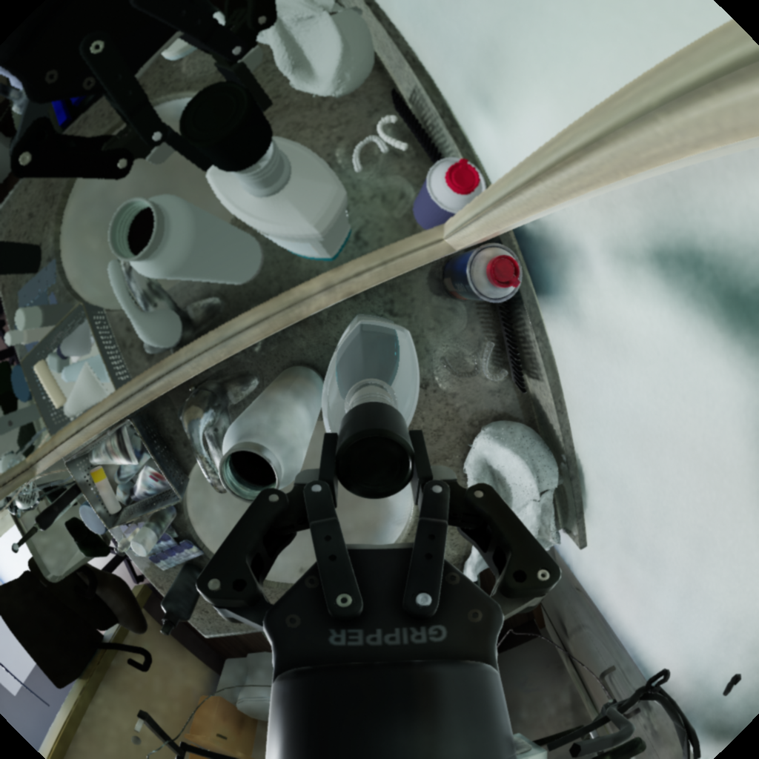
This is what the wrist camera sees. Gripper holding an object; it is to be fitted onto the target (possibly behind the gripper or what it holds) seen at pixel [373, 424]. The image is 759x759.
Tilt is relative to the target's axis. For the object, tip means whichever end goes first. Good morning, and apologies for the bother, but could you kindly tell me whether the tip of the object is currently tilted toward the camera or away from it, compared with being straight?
Toward
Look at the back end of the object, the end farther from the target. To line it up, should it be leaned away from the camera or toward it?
Toward it
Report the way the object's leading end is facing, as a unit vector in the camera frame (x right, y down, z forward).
[-0.05, -0.28, 0.96]
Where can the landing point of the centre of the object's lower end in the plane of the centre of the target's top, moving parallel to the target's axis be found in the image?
(372, 420)
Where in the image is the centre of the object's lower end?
(373, 433)
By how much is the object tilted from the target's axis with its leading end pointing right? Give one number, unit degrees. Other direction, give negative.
0
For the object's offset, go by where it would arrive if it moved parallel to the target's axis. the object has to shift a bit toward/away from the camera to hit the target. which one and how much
away, 2.4 mm
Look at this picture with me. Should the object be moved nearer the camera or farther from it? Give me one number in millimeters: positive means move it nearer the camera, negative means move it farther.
-2.4 mm
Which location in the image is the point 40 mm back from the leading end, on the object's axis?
(375, 467)
